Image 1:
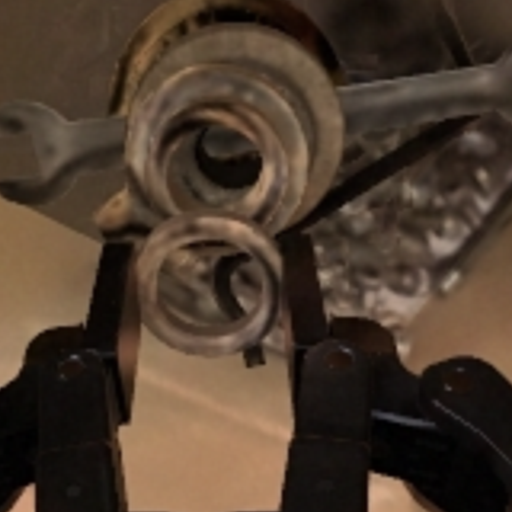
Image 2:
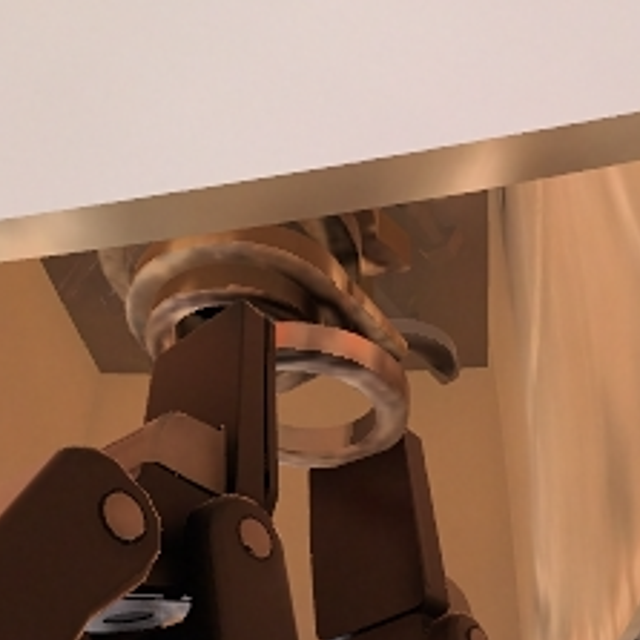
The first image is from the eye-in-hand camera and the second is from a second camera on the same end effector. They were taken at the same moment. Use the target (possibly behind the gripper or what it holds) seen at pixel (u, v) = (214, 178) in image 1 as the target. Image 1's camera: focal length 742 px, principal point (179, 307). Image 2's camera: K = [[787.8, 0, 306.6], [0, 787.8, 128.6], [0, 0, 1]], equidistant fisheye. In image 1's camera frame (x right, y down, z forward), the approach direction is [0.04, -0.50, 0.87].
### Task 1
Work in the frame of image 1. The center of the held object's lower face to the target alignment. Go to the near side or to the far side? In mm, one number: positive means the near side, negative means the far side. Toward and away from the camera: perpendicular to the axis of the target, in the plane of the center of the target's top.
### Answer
19
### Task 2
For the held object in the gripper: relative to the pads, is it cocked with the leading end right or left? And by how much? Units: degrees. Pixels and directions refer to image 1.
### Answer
Unclear from this view: somewhere between 18 degrees left and 13 degrees right. I'd look again from closer, or from another side.
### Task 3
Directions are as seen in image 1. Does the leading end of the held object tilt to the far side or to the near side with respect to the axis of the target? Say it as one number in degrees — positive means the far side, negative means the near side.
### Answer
1
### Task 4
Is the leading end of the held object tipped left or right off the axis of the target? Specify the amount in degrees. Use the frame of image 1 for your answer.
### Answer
0 degrees
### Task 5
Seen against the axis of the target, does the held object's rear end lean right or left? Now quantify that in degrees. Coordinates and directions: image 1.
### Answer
0 degrees
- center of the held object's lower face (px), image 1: (210, 280)
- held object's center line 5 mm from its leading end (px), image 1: (209, 290)
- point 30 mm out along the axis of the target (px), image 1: (213, 229)
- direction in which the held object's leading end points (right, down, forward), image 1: [0.05, -0.48, 0.88]
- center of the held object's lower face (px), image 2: (304, 389)
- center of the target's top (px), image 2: (233, 350)
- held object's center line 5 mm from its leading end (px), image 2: (301, 413)
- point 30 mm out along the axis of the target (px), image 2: (207, 480)
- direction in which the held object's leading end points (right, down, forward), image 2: [0.10, -0.58, 0.80]
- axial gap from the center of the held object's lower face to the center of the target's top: 16 mm
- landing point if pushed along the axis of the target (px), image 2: (312, 319)
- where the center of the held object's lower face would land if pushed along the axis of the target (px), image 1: (210, 250)
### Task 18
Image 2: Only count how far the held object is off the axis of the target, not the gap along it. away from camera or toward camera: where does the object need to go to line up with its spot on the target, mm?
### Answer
away from camera, 13 mm
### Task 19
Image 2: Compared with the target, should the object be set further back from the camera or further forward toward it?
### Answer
Further back
